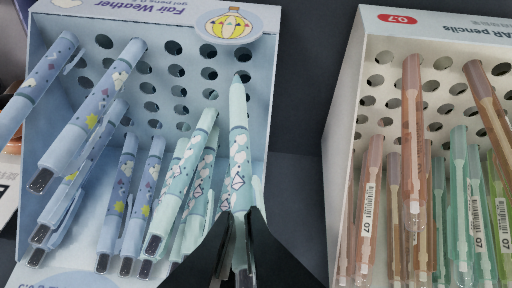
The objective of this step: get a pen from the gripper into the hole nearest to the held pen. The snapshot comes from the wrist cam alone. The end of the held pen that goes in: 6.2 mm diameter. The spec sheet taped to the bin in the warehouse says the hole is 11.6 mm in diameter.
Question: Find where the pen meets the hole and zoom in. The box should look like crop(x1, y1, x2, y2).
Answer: crop(180, 30, 280, 130)
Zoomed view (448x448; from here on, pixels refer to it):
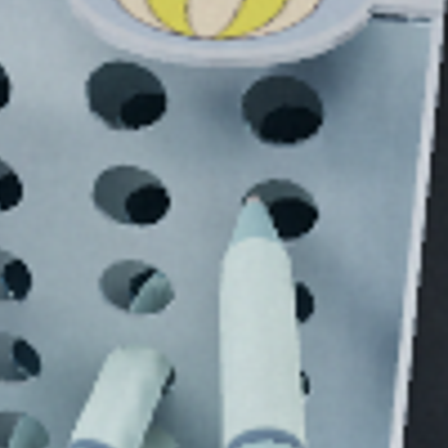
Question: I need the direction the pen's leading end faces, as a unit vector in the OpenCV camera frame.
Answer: [-0.07, -0.76, 0.65]
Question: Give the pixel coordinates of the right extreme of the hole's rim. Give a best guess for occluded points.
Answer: (319, 219)
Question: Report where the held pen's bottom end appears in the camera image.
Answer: (253, 201)
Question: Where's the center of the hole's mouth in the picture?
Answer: (279, 212)
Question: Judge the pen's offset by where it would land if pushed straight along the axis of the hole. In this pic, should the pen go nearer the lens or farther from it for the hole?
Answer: Farther
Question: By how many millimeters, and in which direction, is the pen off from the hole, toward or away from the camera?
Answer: 3.1 mm toward the camera
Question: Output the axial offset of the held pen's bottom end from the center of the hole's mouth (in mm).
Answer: 2.8
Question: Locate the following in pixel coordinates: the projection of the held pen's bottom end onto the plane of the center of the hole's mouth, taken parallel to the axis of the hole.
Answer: (255, 190)
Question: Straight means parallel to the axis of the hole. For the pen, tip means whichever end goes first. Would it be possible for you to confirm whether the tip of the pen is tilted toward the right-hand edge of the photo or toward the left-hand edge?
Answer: It is tilted toward the left-hand edge.
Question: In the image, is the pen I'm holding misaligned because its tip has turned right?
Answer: No
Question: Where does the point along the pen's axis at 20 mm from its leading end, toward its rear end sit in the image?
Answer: (257, 294)
